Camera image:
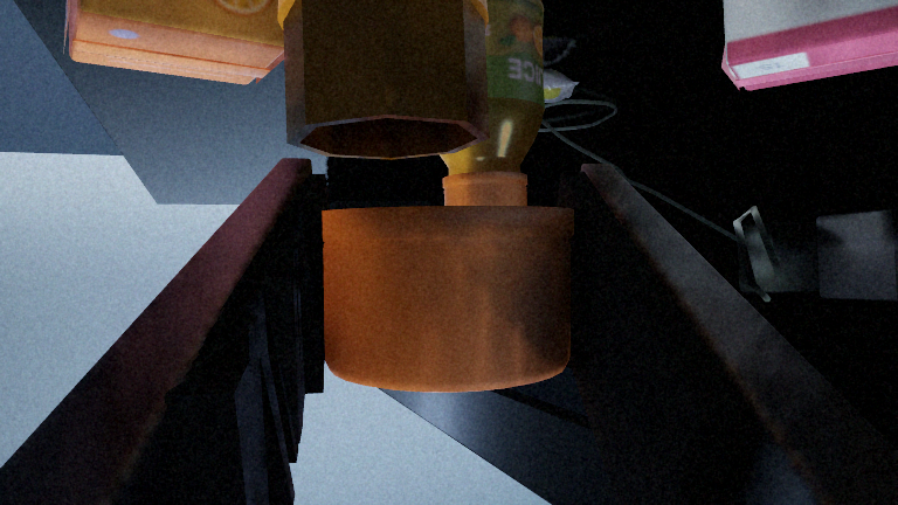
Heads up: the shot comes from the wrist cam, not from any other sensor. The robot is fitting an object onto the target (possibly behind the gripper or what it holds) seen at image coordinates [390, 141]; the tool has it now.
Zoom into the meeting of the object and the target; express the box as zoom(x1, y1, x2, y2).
zoom(130, 0, 620, 490)
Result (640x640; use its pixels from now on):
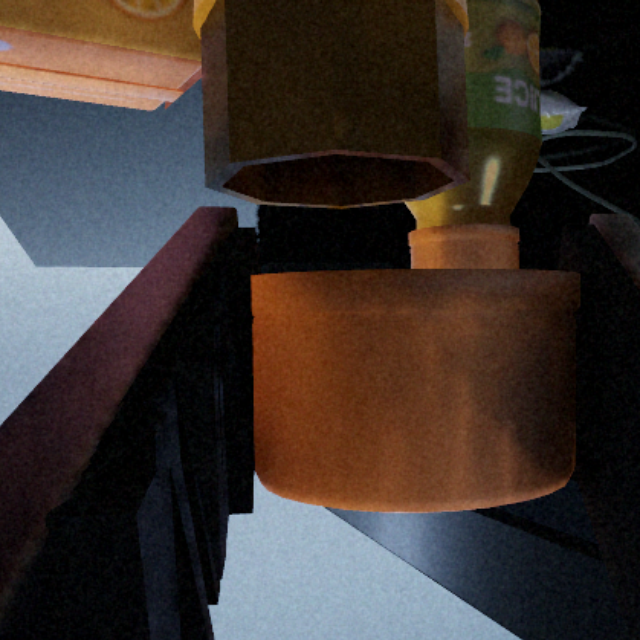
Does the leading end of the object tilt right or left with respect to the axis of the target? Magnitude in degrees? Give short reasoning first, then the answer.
Leading end at (413, 276)
10 mm back along its center line: (414, 382)
If it were straight, that would be at (416, 382)
The difference has a component of 2.1 px left
At about 10.56 px/mm, that's 2.1 / 10.56 = 0.2 mm
Its back end leans asin(0.2 / 10) = 1° that way, so its leading end points right
So: Right, 1 degree
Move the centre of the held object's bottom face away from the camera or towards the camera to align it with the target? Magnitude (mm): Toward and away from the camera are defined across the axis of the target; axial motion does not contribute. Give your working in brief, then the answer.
Leading end at (413, 276), target at (340, 185)
Gap along the axis ≈ 9.4 mm
Pushed straight on, it lands at (409, 177)
Its miss has a component of 6.4 px towards the camera
Scale that way ≈ 2.19 px/mm
Offset = 6.4 / 2.19 = 2.9 mm
So: Away, 2.9 mm
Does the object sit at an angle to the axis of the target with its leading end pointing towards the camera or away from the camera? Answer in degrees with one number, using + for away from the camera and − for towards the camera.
-3
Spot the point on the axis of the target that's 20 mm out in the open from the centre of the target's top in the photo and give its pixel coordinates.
(347, 389)
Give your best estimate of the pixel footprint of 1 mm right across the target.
10.2
